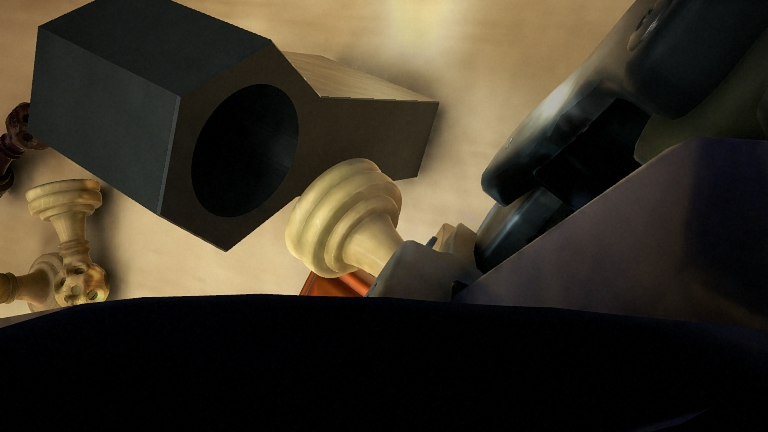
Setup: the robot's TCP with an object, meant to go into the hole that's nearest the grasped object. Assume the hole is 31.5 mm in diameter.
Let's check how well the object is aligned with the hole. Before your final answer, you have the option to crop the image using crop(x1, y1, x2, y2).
crop(90, 20, 440, 370)
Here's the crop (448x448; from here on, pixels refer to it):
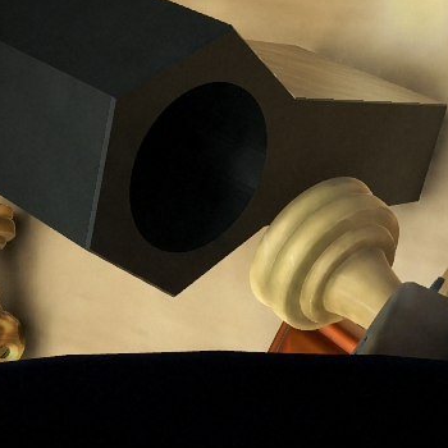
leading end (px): (312, 241)
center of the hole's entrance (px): (203, 169)
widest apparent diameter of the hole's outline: 182 px
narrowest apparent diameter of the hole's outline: 122 px
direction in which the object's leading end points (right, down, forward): [-0.66, -0.57, 0.49]
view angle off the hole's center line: 49 deg
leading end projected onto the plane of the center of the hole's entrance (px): (255, 211)
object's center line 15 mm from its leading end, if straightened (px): (375, 275)

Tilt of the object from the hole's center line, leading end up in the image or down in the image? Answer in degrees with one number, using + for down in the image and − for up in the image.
-12

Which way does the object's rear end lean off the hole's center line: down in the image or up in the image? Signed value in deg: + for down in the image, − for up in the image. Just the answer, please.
+12

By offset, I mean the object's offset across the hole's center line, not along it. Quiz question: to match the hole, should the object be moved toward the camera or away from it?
Toward it

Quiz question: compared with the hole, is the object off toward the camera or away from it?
Away from it
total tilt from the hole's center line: 12 deg
